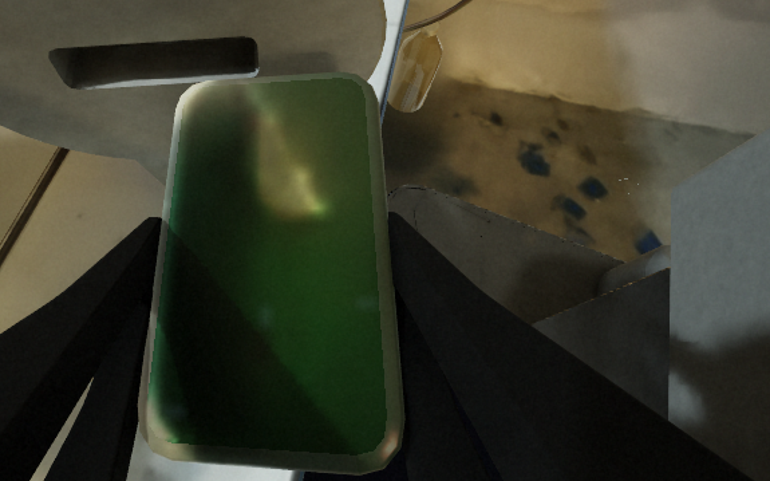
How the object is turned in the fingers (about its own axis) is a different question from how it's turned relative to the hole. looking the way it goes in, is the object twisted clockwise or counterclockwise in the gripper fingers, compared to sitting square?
counterclockwise
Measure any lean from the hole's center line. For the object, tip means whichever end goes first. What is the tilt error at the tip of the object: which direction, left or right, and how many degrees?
Right, 5°
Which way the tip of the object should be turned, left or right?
It should be turned to the left.
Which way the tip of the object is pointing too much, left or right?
It points too much to the right.
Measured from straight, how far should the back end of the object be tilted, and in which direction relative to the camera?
5°, toward the camera
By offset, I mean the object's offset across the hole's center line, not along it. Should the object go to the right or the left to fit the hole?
It should go to the left.
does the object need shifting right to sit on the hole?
no
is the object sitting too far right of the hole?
yes
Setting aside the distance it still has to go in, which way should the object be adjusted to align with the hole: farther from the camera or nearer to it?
Farther
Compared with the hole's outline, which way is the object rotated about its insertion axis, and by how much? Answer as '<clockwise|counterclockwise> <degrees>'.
counterclockwise 10
